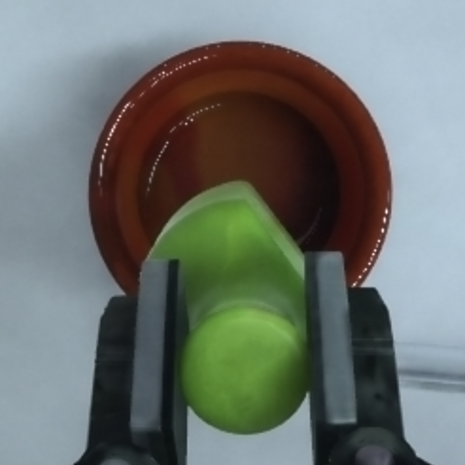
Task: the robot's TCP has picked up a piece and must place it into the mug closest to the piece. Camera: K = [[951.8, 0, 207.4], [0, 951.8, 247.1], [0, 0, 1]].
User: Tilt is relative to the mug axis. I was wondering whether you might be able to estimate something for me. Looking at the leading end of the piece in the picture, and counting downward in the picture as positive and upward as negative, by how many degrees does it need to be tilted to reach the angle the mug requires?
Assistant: +7°
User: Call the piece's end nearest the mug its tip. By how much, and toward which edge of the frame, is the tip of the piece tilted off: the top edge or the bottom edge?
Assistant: 7° toward the top edge
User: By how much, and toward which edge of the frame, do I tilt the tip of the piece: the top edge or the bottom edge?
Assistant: 7° toward the bottom edge
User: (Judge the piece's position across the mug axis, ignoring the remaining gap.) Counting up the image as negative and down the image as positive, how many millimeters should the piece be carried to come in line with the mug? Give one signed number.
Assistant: -12.4 mm
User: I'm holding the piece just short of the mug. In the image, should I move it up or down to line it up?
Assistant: up
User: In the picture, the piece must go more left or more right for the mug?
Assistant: More left
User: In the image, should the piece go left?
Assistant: Yes
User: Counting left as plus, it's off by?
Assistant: -1.0 mm
